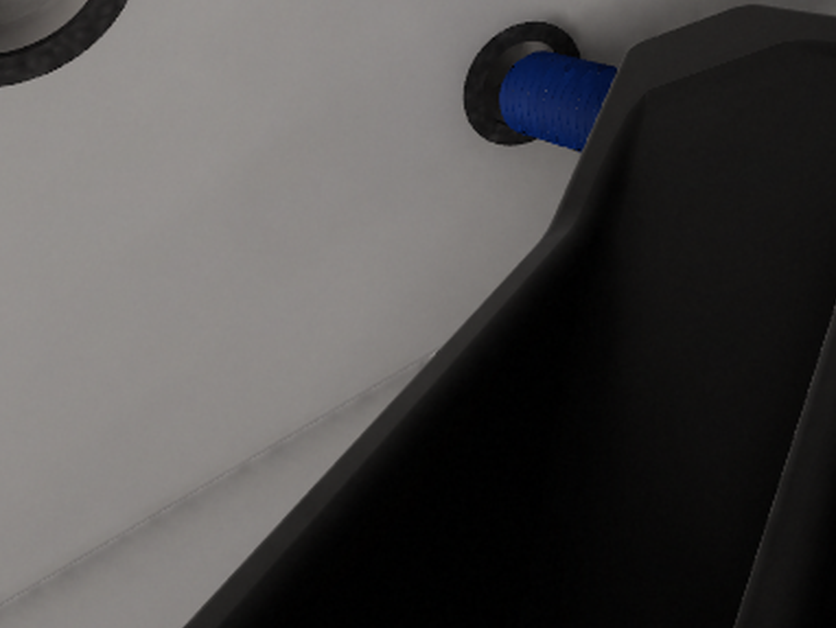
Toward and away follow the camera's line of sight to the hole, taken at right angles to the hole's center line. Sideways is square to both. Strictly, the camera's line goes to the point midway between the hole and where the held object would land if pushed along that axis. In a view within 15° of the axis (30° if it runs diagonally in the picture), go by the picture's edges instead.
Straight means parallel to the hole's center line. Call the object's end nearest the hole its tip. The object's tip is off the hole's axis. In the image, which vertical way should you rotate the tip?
Up
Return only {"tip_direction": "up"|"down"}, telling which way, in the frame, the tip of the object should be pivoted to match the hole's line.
{"tip_direction": "up"}
